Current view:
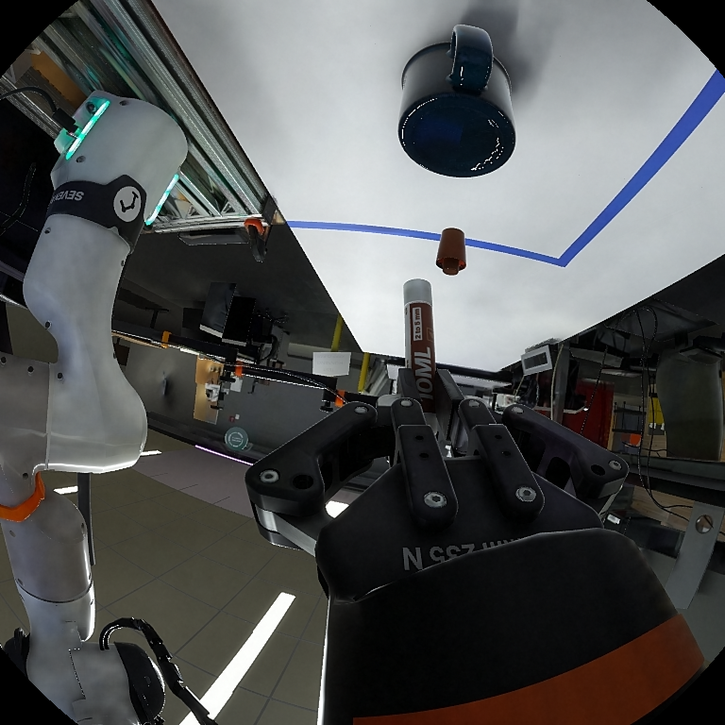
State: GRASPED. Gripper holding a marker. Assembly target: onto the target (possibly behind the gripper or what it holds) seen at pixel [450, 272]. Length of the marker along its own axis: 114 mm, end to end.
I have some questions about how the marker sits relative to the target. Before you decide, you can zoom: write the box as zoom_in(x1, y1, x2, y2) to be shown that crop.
zoom_in(360, 240, 490, 370)
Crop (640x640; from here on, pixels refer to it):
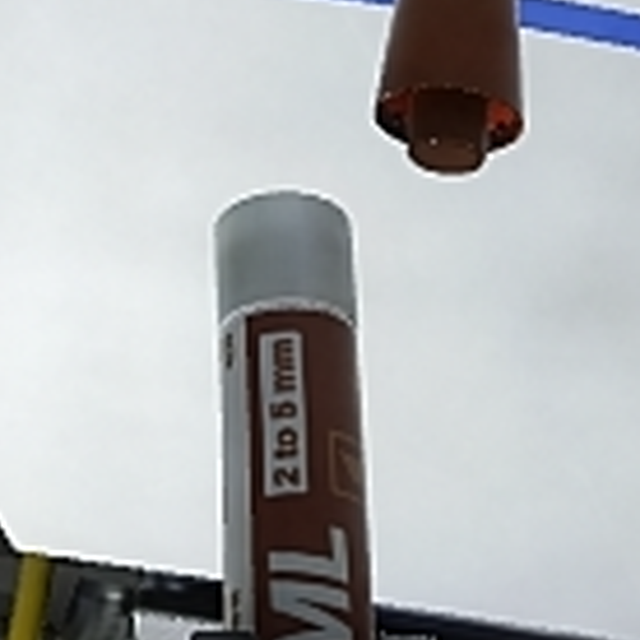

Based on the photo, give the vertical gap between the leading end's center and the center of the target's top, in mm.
6.8

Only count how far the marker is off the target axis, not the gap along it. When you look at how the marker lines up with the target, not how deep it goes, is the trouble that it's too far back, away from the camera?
Yes

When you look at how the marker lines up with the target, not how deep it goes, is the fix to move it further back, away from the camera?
No

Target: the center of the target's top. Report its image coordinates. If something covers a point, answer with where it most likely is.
[445, 160]

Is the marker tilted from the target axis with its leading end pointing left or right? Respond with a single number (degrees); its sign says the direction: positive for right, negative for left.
-9

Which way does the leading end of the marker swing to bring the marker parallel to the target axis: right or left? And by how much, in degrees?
9° right

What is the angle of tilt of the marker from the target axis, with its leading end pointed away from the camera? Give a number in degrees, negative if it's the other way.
10

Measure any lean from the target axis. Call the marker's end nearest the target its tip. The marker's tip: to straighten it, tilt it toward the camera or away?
Toward, by 10°.

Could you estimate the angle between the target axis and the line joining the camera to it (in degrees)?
64

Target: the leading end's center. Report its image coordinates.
[282, 228]

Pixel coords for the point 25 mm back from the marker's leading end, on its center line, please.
[291, 400]

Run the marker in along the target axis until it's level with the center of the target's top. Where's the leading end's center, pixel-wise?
[288, 180]

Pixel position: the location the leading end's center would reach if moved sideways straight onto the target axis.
[441, 210]

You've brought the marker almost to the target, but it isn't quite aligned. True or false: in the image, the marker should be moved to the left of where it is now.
False

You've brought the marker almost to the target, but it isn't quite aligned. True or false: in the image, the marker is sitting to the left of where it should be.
True
